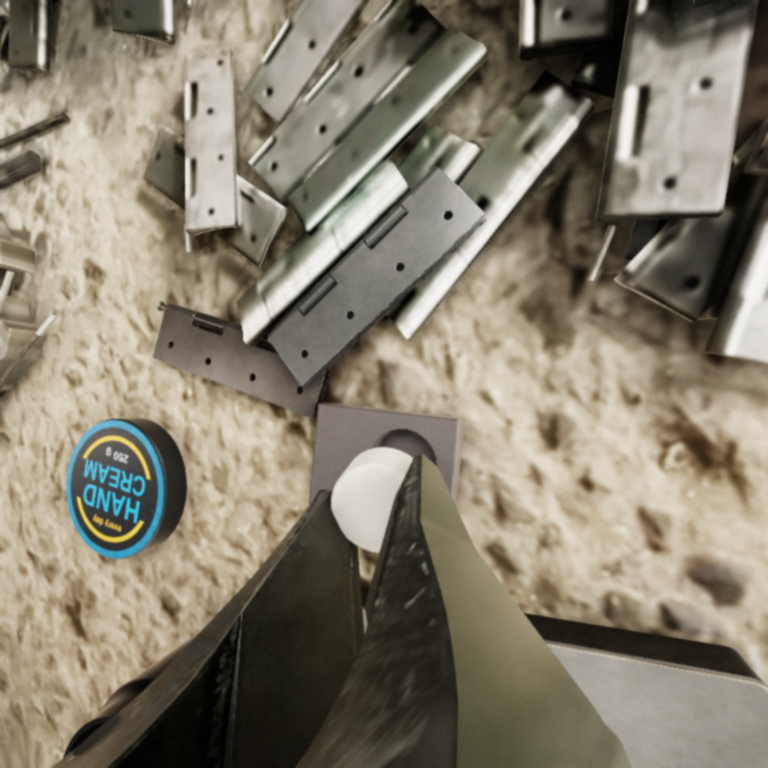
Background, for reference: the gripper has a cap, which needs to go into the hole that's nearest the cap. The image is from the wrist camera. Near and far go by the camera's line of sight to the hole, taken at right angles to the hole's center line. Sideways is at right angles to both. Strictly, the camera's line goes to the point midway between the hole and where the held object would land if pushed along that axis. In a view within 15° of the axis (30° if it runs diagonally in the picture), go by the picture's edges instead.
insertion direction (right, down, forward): [0.33, 0.04, 0.94]
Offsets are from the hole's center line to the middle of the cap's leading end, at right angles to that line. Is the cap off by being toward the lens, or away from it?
Toward the lens, 8 mm.
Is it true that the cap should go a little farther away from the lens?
Yes
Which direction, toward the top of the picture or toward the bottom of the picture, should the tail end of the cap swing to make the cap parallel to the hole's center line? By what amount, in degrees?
15° up
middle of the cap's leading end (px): [387, 487]
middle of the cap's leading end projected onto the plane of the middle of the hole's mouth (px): [421, 465]
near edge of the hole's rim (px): [431, 446]
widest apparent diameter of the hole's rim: 72 px
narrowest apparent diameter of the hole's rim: 66 px
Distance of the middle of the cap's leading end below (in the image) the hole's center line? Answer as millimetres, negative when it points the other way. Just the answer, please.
5
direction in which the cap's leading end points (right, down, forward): [0.22, -0.21, 0.95]
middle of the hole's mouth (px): [401, 464]
